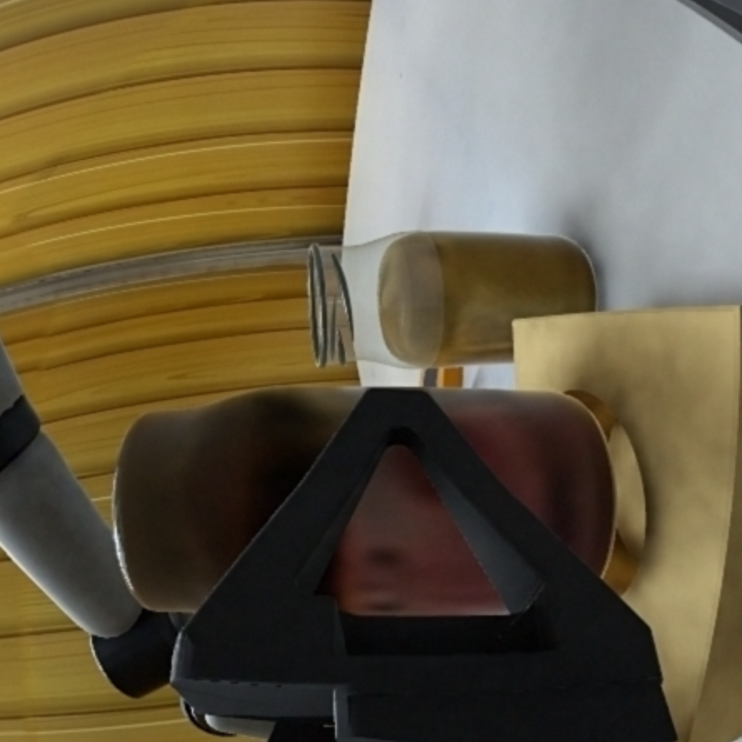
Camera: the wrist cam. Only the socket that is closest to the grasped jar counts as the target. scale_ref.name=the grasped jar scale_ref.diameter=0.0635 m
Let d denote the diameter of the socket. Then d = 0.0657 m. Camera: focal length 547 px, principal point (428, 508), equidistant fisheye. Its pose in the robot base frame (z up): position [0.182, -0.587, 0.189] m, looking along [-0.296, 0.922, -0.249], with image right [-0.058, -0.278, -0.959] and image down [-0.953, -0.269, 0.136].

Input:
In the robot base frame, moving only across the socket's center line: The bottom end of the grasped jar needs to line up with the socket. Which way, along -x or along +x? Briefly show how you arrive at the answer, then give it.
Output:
Move toward the bottom of the picture ≈ -0.5 mm, along [-0.94, -0.33, 0.00]
Move to the far side ≈ 4.8 mm, along [-0.33, 0.94, 0.00]
x: -0.5 × -0.94 + 4.8 × -0.33 = -1.1 mm
Answer: -x

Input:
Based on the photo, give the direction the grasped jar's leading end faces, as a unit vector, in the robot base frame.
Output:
[-0.09, -0.09, -0.99]

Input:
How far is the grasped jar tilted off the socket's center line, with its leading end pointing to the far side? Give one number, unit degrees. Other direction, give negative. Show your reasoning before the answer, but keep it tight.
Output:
If it were straight, the grasped jar would be seen about 61° from end-on
It's seen about 64° from end-on
Its back end leans 64 - 61 = 3° to the far side, so its leading end points to the near side
Answer: -3

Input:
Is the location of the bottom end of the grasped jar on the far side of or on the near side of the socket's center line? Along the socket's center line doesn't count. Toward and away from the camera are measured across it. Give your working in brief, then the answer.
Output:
Leading end at (571, 501), socket at (579, 498)
Gap along the axis ≈ 5.5 mm
Pushed straight in, it lands at (587, 499)
Its miss has a component of 8.1 px to the near side
Scale that way ≈ 1.68 px/mm
Offset = 8.1 / 1.68 = 4.8 mm
Answer: near side

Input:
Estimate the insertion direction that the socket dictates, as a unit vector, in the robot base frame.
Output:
[0.00, 0.00, -1.00]

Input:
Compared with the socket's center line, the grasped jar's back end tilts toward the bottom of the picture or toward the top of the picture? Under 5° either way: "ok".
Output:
up

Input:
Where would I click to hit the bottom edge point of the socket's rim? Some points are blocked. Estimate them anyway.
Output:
(593, 605)

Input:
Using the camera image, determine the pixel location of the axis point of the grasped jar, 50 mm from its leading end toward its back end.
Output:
(400, 505)

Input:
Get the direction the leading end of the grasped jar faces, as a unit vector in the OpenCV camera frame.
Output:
[0.98, -0.02, 0.19]

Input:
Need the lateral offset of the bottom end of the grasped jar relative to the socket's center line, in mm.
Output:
4.8 mm
